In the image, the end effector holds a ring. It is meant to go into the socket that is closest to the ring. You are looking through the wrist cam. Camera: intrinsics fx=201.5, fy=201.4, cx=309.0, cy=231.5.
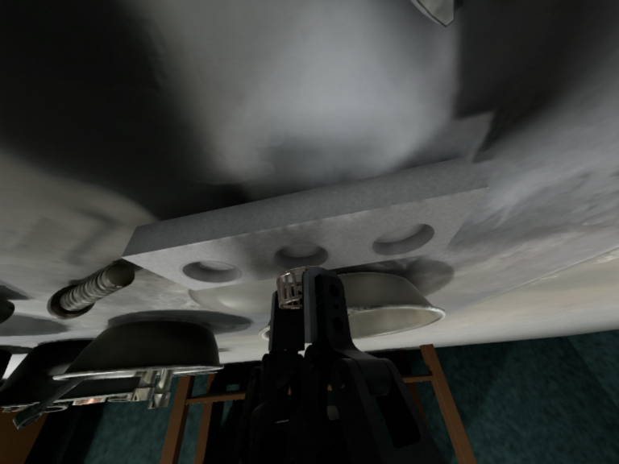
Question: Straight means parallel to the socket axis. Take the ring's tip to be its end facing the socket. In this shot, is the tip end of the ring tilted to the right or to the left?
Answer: It's tilted to the left.

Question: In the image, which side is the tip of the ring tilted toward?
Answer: Left

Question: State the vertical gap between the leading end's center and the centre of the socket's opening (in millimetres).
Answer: 11.6

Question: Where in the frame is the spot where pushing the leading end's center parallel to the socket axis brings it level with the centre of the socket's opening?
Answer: (300, 259)

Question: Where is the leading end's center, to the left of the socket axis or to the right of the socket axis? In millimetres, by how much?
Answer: 0.5 mm left

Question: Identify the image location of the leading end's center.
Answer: (301, 275)

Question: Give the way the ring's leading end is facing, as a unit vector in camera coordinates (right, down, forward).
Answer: [-0.18, -0.86, 0.48]

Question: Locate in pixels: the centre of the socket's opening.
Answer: (301, 258)

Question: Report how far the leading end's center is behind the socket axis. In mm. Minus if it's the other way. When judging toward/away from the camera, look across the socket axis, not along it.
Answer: 2.0

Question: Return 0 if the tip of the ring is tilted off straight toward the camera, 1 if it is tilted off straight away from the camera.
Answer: 0

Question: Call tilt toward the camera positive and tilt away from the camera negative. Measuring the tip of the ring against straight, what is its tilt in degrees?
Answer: +5°

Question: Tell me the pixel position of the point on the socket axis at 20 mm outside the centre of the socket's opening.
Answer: (302, 286)
